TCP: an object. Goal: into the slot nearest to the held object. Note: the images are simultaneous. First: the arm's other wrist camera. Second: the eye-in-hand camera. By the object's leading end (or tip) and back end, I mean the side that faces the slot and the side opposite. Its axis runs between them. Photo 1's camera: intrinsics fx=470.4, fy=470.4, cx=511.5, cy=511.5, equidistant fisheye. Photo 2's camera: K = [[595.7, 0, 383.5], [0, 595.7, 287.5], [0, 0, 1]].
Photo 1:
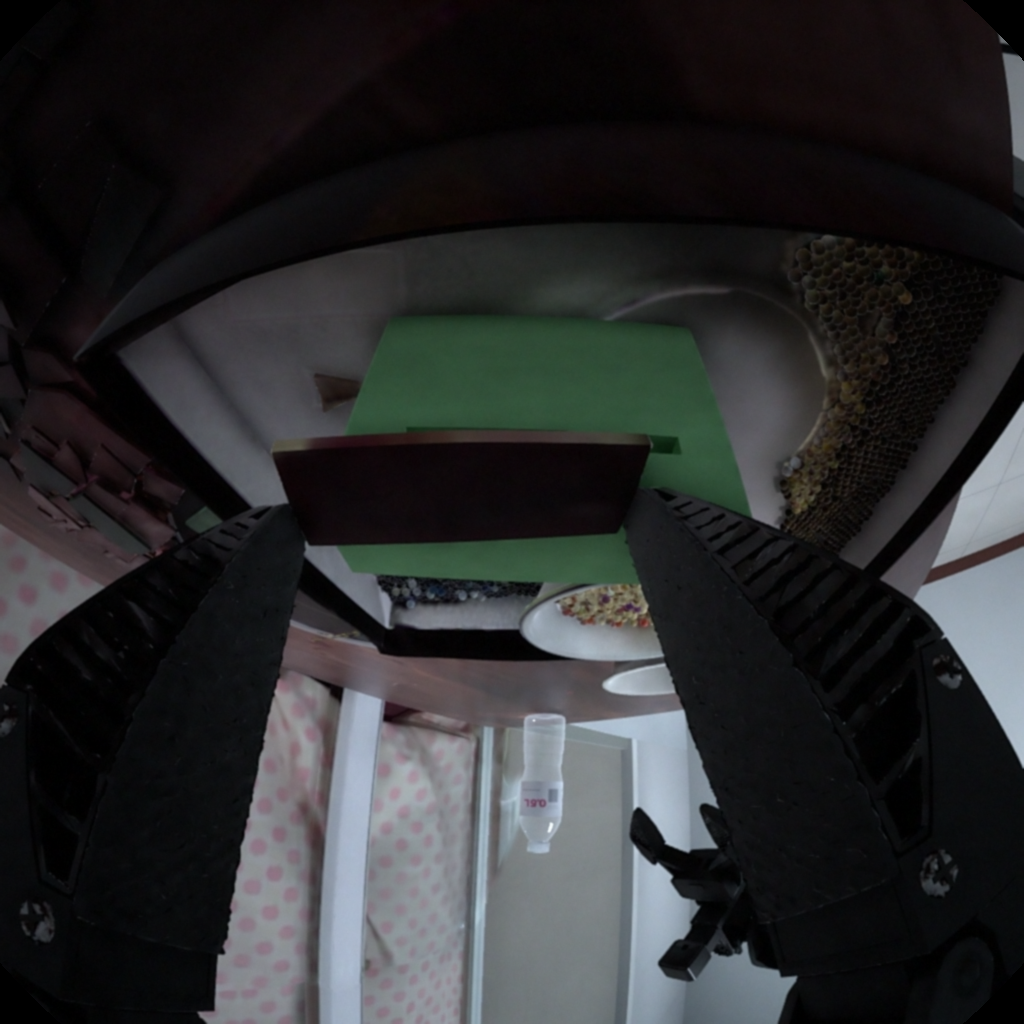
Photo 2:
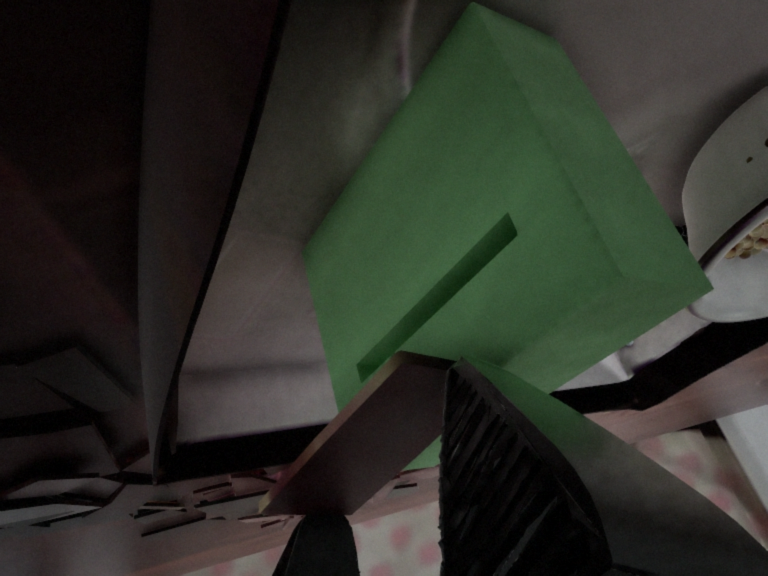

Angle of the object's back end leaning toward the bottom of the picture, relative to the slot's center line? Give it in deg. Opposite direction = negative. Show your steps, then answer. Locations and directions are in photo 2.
Leading end at (416, 452)
20 mm back along its center line: (334, 445)
If it were straight, that would be at (334, 460)
The difference has a component of 14.9 px toward the top of the picture
At about 5.24 px/mm, that's 14.9 / 5.24 = 2.8 mm
Its back end leans asin(2.8 / 20) = 8° that way, so its leading end points toward the bottom of the picture
Answer: -8
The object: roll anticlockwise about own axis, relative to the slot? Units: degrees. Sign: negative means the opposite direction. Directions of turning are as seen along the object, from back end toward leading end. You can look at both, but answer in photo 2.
7
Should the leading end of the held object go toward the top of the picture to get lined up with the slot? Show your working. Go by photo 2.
Leading end at (416, 452), slot at (423, 310)
Gap along the axis ≈ 1.7 mm
Pushed straight in, it lands at (422, 452)
Its miss has a component of 141.5 px toward the bottom of the picture
Scale that way ≈ 4.62 px/mm
Offset = 141.5 / 4.62 = 30.6 mm
Answer: Yes
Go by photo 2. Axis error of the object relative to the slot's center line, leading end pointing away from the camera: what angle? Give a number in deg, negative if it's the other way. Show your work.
Leading end at (416, 452)
20 mm back along its center line: (334, 445)
If it were straight, that would be at (334, 460)
The difference has a component of 0.3 px further from the camera
At about 2.5 px/mm, that's 0.3 / 2.5 = 0.1 mm
Its back end leans asin(0.1 / 20) = 0° that way
Answer: 0
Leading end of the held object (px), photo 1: (462, 538)
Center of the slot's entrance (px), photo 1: (543, 438)
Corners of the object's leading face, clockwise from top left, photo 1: (311, 537), (612, 528), (615, 538), (309, 547)
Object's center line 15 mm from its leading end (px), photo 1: (460, 480)
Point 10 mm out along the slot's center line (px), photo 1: (545, 405)
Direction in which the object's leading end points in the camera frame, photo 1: [-0.06, 0.66, 0.75]
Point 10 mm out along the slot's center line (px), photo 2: (386, 308)
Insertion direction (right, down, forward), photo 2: [0.83, 0.07, 0.55]
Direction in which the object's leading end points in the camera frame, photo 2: [0.83, 0.21, 0.52]
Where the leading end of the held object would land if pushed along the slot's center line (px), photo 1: (462, 543)
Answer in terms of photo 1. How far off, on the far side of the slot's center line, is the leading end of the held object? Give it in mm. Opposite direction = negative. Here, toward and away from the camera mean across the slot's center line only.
-25.8
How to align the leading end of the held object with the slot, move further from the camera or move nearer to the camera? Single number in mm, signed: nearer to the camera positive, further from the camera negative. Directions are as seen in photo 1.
-25.8
